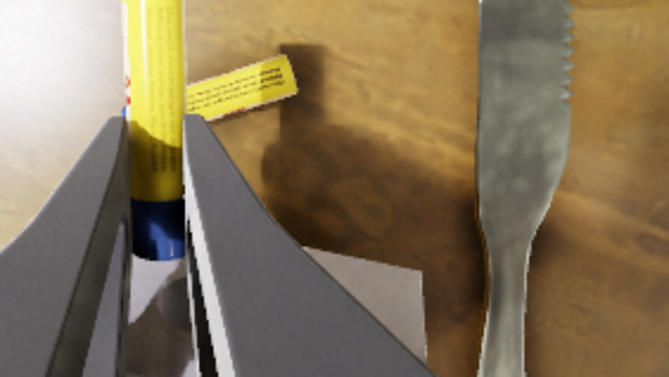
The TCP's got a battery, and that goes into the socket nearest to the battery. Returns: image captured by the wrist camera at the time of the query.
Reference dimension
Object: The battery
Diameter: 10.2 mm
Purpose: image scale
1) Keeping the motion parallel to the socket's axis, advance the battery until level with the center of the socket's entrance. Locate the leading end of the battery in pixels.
(163, 305)
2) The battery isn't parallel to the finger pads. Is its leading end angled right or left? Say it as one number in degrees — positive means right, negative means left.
0
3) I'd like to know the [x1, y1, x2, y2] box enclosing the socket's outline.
[157, 276, 232, 332]
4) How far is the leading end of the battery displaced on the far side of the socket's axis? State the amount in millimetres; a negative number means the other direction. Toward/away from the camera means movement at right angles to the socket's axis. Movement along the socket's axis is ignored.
-0.7
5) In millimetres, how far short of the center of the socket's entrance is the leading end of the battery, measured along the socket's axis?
11.1 mm
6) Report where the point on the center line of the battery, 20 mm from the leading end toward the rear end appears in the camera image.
(157, 140)
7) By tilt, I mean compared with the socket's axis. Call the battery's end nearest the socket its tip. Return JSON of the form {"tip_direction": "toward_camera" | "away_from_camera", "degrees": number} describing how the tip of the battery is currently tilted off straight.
{"tip_direction": "toward_camera", "degrees": 21}
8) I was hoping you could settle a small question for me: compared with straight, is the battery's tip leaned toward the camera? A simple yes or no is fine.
Yes
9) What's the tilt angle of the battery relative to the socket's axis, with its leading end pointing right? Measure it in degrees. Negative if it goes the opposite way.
0
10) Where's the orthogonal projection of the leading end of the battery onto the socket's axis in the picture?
(194, 254)
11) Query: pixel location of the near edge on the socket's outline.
(196, 332)
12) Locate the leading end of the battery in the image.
(161, 257)
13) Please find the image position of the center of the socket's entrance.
(195, 302)
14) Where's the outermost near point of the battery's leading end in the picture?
(160, 268)
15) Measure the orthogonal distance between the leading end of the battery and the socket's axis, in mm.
5.7
